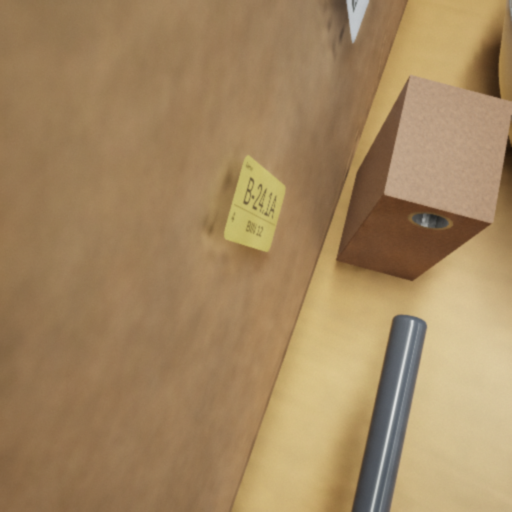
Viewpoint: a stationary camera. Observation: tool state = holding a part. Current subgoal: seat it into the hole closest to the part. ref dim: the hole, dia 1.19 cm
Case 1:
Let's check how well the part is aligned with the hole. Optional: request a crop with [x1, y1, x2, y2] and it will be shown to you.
[242, 140, 512, 410]
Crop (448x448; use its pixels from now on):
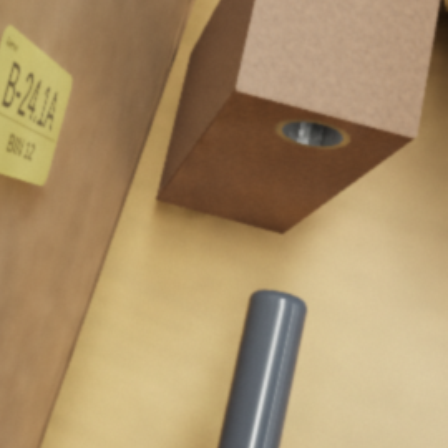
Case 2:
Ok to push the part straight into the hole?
Yes. It's lined up and straight, so slide it straight in.
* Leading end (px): (280, 295)
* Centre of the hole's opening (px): (312, 134)
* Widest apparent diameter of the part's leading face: 58 px
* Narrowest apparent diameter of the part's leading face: 11 px
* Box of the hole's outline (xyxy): [281, 122, 343, 146]
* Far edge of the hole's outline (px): (310, 145)
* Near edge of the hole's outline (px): (314, 122)
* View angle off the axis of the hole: 68 deg
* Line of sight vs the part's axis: 79 deg
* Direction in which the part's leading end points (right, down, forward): [0.26, -0.94, 0.23]
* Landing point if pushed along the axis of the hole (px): (311, 134)
